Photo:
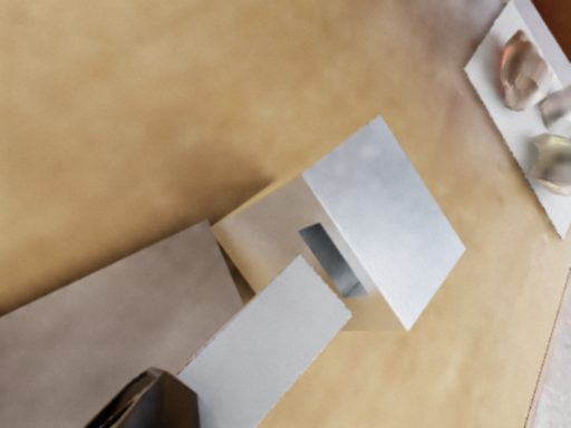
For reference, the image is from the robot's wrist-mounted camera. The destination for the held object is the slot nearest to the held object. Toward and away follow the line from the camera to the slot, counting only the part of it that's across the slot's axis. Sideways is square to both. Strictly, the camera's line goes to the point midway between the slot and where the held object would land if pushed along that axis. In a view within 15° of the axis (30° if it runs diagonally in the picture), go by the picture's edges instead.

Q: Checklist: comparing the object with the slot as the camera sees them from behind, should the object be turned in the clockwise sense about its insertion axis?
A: Yes
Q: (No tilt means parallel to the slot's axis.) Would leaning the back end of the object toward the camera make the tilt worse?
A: No
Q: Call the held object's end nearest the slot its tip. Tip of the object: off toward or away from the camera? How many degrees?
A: Toward, 9.2°
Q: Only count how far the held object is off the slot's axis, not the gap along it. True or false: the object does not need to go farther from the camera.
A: True
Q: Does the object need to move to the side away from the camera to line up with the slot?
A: No
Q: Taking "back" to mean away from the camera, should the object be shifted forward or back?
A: forward
